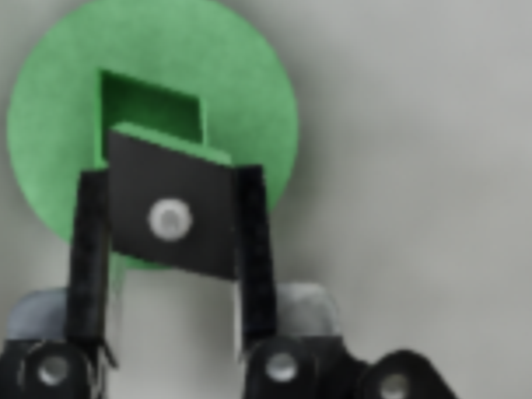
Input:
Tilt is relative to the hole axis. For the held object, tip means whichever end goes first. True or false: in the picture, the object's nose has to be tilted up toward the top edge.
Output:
True
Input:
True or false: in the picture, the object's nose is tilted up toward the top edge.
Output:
False
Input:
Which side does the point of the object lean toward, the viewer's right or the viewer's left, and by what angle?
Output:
The viewer's right, 4°
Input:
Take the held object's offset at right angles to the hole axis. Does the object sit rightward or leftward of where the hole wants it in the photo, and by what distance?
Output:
Rightward, 6.0 mm
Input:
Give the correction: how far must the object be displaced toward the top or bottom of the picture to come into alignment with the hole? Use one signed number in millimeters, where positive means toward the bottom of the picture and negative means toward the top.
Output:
-10.0 mm
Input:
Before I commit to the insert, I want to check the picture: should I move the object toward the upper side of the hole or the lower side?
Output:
Move it toward the upper side in the picture.
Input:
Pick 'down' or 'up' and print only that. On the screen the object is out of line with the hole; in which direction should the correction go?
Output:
up
